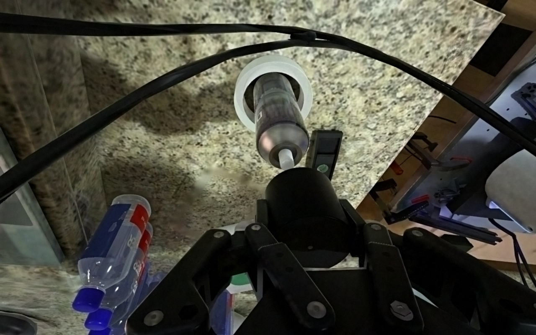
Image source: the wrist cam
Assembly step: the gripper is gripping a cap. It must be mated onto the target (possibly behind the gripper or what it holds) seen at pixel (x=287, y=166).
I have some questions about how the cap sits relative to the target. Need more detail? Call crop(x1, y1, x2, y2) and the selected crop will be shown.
crop(240, 130, 350, 240)
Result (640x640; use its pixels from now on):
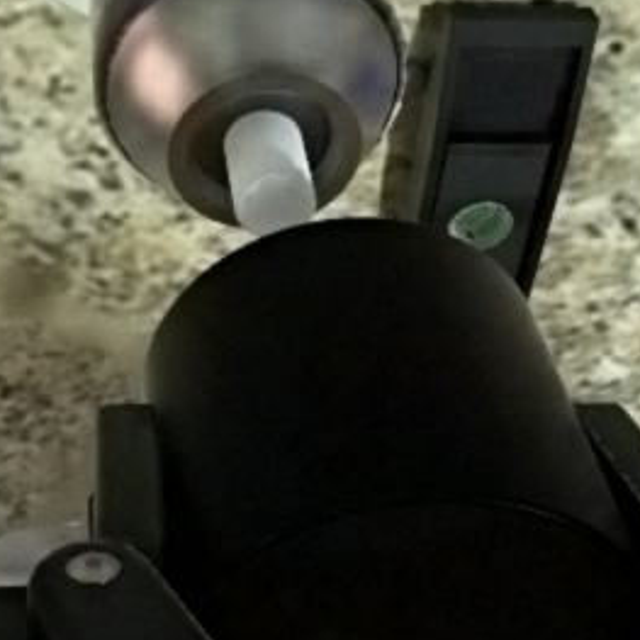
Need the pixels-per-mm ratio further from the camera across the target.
5.2
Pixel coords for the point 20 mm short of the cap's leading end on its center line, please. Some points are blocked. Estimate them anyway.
(366,492)
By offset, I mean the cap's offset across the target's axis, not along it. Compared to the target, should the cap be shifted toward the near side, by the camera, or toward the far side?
Toward the near side, 3.2 mm.
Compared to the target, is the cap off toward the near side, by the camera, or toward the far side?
Toward the far side, 3.2 mm.
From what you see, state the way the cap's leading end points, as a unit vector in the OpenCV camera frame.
[-0.04, -0.54, 0.84]
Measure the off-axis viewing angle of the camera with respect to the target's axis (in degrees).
40
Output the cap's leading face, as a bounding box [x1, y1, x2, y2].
[142, 215, 540, 527]
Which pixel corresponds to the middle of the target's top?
(276,212)
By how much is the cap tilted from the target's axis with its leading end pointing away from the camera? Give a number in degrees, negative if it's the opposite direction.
+7
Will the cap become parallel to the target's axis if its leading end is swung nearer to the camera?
Yes
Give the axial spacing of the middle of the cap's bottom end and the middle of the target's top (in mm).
32.1
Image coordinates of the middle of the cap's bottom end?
(341,383)
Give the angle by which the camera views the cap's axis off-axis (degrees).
40
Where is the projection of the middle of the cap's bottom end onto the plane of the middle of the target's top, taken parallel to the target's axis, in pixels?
(305,223)
